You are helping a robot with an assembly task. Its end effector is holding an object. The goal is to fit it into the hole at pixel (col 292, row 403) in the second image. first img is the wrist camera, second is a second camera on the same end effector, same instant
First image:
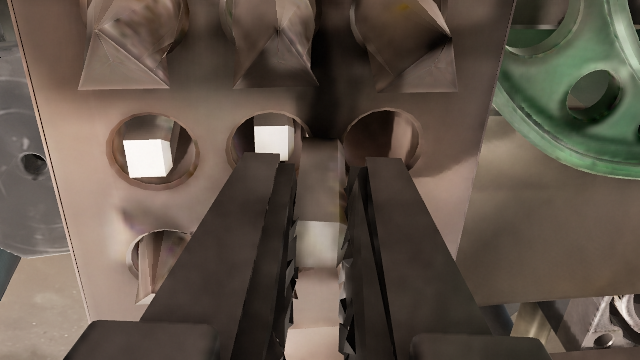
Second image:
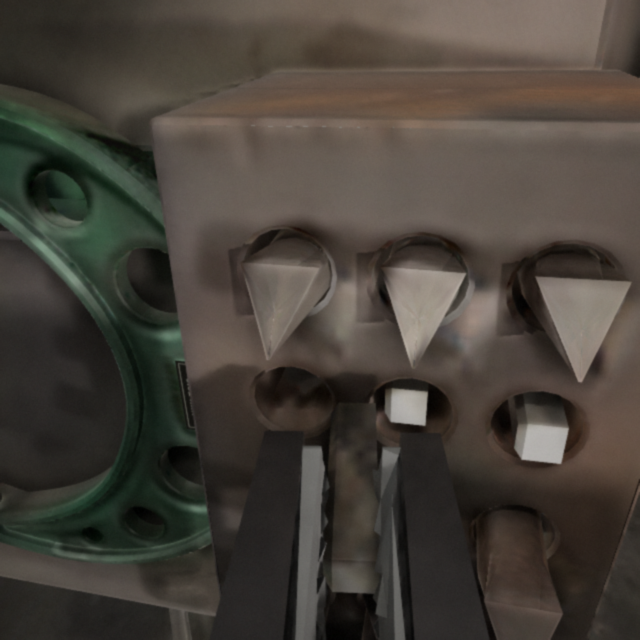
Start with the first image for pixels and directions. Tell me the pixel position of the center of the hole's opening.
x=382, y=146
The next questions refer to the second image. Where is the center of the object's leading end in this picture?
x=353, y=418
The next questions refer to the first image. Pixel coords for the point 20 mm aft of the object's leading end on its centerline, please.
x=319, y=228
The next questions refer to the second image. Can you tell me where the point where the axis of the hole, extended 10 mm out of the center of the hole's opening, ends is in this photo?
x=273, y=448
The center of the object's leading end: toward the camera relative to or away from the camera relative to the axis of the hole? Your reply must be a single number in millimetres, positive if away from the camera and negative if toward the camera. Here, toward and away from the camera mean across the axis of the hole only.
-2.7
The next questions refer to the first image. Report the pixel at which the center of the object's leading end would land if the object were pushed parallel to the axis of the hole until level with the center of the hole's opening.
x=321, y=149
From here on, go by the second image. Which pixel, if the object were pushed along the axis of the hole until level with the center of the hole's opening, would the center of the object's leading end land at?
x=355, y=409
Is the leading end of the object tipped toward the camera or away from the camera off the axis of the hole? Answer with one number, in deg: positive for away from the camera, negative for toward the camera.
-3.4
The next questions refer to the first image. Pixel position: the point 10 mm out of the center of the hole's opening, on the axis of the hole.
x=397, y=182
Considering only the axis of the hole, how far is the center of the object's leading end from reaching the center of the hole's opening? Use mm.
2.1 mm
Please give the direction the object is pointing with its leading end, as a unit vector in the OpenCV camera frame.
[0.02, -0.45, 0.89]
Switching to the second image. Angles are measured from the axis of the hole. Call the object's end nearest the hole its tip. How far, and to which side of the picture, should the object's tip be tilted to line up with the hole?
9.8° to the right
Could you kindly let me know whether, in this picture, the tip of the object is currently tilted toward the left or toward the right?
The tip is tilted toward the left.
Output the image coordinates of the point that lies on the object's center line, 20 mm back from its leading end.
x=351, y=547
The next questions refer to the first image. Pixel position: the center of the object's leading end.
x=322, y=156
